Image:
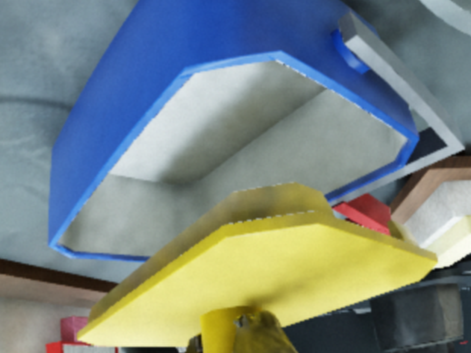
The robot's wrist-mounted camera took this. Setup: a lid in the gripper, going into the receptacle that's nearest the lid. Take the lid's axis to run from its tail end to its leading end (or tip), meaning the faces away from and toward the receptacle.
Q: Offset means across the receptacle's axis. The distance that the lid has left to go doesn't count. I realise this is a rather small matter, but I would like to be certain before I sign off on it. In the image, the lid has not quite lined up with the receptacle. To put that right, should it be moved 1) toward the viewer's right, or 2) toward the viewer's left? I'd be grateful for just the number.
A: 2

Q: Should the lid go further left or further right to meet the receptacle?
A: left

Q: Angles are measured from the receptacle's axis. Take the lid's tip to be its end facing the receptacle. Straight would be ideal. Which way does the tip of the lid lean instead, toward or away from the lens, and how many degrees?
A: Away from the lens, 4.6°

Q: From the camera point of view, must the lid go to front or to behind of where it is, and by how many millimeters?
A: To front, 15.8 mm

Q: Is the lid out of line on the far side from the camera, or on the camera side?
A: On the far side from the camera, 15.8 mm.
